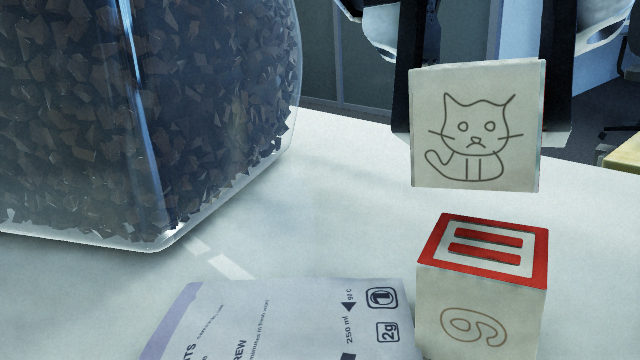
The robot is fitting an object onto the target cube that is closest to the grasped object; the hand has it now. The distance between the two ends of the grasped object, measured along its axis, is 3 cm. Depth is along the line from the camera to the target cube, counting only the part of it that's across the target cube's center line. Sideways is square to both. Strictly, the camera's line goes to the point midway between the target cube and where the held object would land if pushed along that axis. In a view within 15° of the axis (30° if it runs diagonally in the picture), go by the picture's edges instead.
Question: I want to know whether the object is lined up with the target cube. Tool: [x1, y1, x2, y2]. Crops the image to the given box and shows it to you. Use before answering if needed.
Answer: [320, 0, 640, 320]
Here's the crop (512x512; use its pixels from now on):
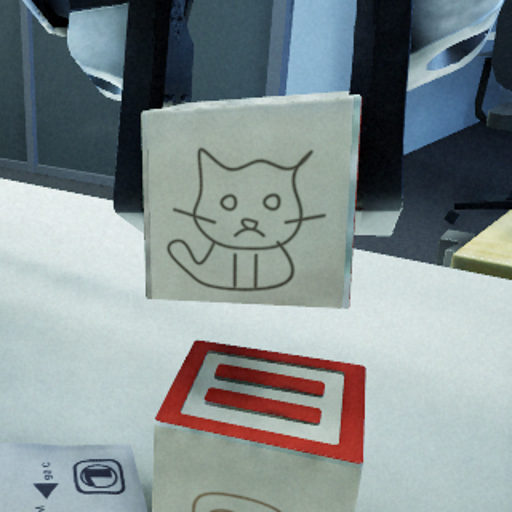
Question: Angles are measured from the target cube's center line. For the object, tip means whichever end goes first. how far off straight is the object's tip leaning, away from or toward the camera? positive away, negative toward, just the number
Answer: -5°
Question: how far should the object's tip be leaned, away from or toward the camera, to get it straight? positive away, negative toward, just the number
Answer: +5°
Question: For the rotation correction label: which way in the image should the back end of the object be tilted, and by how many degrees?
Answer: Right, 4°
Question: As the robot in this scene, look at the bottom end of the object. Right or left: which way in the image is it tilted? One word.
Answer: right
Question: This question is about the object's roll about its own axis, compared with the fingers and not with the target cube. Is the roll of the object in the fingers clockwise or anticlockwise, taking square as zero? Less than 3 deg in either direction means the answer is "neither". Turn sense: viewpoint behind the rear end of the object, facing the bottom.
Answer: neither
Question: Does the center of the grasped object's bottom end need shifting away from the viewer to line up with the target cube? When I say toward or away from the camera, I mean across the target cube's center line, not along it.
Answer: no
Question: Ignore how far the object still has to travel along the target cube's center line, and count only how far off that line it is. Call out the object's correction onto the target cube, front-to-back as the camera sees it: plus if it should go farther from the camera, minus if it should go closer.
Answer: -13.1 mm
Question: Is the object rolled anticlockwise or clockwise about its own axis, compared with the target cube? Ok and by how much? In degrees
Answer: 2 deg anticlockwise
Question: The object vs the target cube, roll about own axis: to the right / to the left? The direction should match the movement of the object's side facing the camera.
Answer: right
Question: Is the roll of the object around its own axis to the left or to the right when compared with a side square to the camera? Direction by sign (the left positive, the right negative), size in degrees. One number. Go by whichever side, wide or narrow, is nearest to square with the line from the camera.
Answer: 5
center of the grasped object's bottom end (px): [251, 279]
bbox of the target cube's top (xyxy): [151, 337, 367, 462]
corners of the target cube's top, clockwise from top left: [194, 337], [367, 363], [365, 462], [151, 418]
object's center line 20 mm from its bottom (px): [253, 163]
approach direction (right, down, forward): [0.06, 0.92, 0.38]
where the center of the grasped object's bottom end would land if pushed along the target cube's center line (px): [245, 351]
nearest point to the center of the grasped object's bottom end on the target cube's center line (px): [272, 311]
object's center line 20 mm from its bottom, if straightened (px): [261, 164]
